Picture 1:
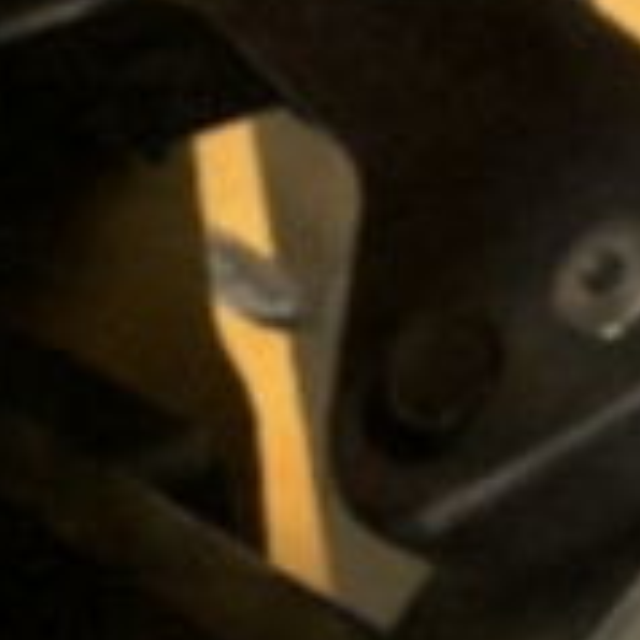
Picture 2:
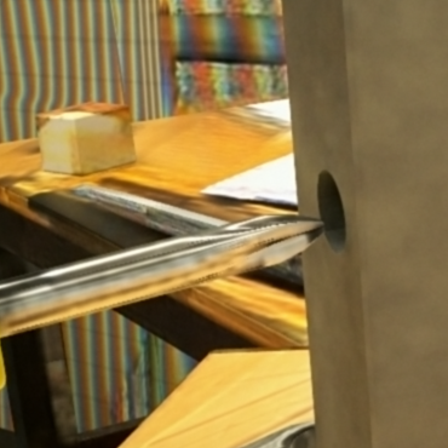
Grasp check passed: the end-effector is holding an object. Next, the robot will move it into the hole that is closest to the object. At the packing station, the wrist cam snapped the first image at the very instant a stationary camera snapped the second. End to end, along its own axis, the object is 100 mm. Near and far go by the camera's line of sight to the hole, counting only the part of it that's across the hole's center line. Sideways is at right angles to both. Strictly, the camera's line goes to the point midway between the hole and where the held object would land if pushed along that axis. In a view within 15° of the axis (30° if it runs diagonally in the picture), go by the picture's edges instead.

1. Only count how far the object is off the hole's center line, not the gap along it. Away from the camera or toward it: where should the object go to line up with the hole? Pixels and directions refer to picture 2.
Away from it

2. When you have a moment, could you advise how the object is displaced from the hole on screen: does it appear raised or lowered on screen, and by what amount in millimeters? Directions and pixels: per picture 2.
Lowered, 1 mm

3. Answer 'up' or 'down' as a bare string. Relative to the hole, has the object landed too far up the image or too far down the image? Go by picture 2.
down

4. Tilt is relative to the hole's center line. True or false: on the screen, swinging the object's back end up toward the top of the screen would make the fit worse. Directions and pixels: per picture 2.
False
